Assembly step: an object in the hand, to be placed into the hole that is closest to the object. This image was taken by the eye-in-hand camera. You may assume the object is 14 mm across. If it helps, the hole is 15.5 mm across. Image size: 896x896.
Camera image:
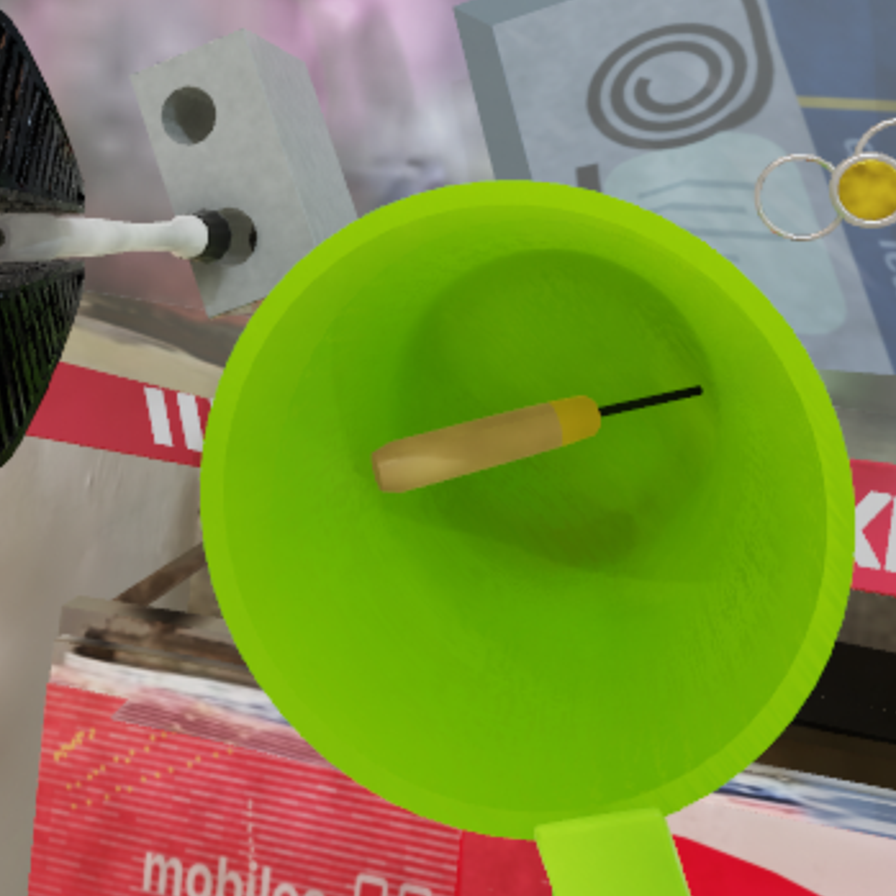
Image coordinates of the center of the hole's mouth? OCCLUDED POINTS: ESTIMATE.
(228, 237)
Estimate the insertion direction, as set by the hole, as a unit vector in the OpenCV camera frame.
[0.20, 0.01, 0.98]
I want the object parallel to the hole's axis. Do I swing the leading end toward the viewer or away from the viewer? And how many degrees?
Toward, 1°
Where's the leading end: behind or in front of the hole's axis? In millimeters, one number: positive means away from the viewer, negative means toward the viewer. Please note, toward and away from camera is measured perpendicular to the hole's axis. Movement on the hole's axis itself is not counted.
+4
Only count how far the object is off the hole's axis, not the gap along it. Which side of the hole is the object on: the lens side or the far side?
the far side
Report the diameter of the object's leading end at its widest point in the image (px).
55 px
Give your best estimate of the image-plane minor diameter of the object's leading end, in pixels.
51 px
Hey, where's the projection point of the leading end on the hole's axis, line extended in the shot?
(223, 237)
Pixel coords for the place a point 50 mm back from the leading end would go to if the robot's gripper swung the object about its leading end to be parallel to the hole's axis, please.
(113, 233)
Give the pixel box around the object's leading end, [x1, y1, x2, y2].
[181, 208, 233, 263]
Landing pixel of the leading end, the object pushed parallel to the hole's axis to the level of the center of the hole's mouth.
(212, 236)
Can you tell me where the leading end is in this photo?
(207, 236)
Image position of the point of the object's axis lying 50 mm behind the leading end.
(117, 237)
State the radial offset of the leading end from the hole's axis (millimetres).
4 mm
